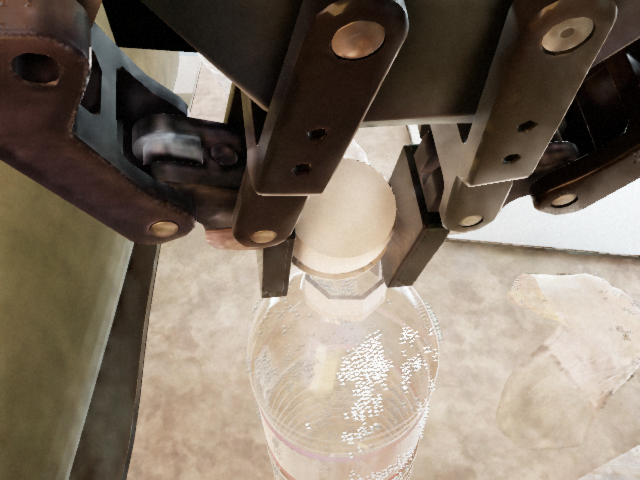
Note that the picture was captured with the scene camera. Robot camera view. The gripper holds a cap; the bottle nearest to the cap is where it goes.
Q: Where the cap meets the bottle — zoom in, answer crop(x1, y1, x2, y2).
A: crop(220, 170, 410, 360)
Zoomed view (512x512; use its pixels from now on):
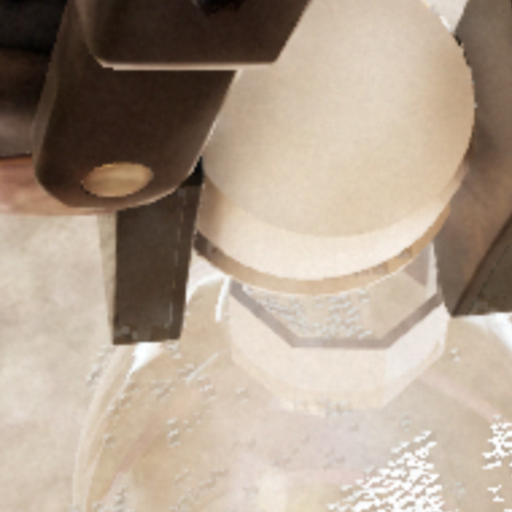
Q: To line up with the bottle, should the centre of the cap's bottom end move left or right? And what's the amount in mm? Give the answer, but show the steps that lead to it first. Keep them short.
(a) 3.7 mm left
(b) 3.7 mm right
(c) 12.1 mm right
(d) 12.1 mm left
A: Bottom at [306, 151], bottle at [339, 259]
Gap along the axis ≈ 18.7 mm
Pushed straight on, it lands at [304, 267]
Its miss has a component of 35.1 px left
Scale that way ≈ 9.41 px/mm
Offset = 35.1 / 9.41 = 3.7 mm
Answer: b
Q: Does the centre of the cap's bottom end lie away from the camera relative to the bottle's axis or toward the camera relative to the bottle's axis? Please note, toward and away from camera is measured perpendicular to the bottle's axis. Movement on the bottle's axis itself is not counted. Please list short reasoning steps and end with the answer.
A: Bottom at [306, 151], bottle at [339, 259]
Gap along the axis ≈ 18.7 mm
Pushed straight on, it lands at [304, 267]
Its miss has a component of 9.1 px toward the camera
Scale that way ≈ 7.48 px/mm
Offset = 9.1 / 7.48 = 1.2 mm
Answer: Toward
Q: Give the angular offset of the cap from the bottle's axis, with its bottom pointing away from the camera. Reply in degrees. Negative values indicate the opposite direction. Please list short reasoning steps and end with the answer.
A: If it were straight, the cap would be seen about 41° from end-on
It's seen about 22° from end-on
Its top leans 41 - 22 = 19° toward the camera, so its bottom points away from the camera
Answer: 19
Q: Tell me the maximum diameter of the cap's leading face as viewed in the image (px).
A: 311
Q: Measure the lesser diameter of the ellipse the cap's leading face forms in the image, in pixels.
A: 285
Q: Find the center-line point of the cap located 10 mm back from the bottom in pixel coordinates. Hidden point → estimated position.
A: [315, 111]
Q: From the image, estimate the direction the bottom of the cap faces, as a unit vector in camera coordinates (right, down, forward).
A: [-0.06, 0.34, 0.94]
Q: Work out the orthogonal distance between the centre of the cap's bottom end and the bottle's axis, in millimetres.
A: 3.9
